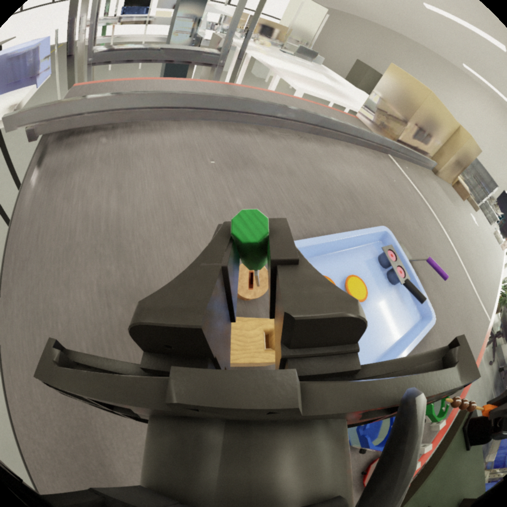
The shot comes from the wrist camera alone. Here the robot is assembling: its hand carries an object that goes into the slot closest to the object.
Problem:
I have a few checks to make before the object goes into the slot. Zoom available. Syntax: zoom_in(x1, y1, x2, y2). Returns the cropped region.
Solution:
zoom_in(210, 220, 310, 320)
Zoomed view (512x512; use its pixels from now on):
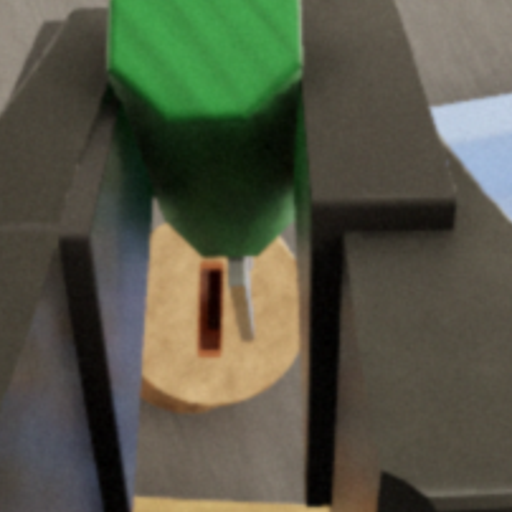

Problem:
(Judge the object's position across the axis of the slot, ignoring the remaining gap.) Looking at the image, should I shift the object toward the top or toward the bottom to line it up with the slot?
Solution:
Shift it toward the bottom of the image.

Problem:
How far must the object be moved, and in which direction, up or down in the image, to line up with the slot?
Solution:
4.4 mm down

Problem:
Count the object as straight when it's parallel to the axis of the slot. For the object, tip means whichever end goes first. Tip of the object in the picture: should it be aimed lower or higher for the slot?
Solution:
higher

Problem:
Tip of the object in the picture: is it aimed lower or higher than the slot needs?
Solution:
lower

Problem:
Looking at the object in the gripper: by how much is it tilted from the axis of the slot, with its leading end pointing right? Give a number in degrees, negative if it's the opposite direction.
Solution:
1.1

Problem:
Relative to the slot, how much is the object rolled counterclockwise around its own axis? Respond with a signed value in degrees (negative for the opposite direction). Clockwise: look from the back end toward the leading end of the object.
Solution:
2.9

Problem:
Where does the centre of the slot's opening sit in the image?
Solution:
(210, 309)

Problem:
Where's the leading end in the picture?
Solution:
(247, 300)

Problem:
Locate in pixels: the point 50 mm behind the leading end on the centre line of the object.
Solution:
(236, 236)

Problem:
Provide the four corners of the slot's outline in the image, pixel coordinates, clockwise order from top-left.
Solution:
(201, 268), (222, 269), (219, 350), (199, 349)

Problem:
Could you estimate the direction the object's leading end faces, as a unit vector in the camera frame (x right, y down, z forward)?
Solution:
[0.05, 0.28, 0.96]

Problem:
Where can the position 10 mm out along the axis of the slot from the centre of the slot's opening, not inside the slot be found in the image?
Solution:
(208, 314)

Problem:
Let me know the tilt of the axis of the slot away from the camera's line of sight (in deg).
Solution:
5.8°

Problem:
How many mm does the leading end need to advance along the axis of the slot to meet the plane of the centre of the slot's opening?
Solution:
Can't tell exactly from nearly end-on: roughly 21 to 46 mm. A side view would settle it.

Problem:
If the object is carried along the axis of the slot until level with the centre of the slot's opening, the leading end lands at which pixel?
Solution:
(248, 288)
